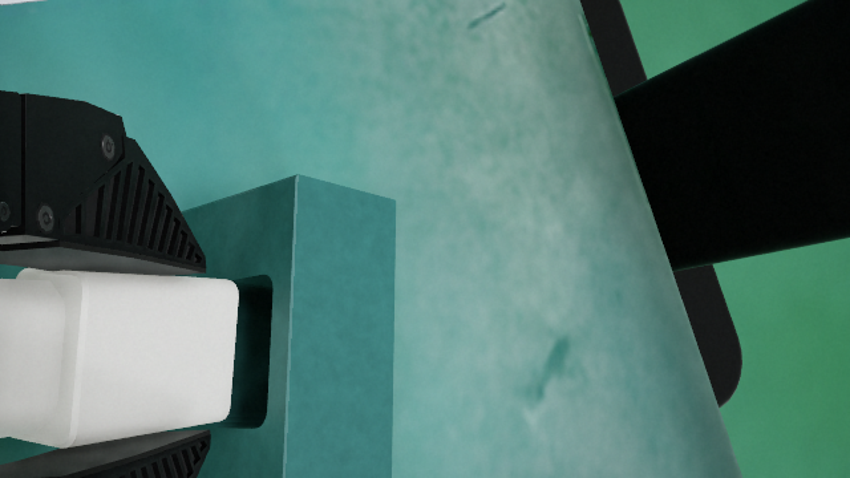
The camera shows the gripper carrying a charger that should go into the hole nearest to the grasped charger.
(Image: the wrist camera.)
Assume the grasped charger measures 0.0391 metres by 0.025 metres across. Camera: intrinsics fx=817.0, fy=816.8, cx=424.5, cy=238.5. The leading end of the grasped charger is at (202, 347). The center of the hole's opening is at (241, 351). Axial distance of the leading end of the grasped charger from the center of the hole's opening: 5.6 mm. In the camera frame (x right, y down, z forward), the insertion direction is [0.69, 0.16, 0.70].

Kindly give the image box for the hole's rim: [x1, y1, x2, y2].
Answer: [209, 272, 273, 429]
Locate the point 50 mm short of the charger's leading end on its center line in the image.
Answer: (49, 355)
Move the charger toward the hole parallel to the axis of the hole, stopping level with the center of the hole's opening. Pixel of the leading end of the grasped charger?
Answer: (219, 348)
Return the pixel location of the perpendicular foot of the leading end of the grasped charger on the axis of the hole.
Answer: (223, 350)
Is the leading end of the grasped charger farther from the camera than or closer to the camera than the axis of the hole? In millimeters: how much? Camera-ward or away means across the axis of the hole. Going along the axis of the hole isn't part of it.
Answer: farther, 11 mm
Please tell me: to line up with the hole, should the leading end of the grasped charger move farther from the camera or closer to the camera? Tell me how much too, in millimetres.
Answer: closer, 11 mm
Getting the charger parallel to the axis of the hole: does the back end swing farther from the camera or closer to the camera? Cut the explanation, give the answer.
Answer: farther
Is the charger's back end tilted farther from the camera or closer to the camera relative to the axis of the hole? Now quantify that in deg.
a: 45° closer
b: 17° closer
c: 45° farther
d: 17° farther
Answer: b
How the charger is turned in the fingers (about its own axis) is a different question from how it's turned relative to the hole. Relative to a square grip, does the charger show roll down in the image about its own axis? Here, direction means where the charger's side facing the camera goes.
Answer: yes
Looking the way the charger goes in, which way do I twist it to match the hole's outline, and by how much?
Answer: Counterclockwise, 8°
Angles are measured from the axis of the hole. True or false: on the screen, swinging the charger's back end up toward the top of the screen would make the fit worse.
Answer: False
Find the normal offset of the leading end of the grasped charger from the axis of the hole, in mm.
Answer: 11 mm
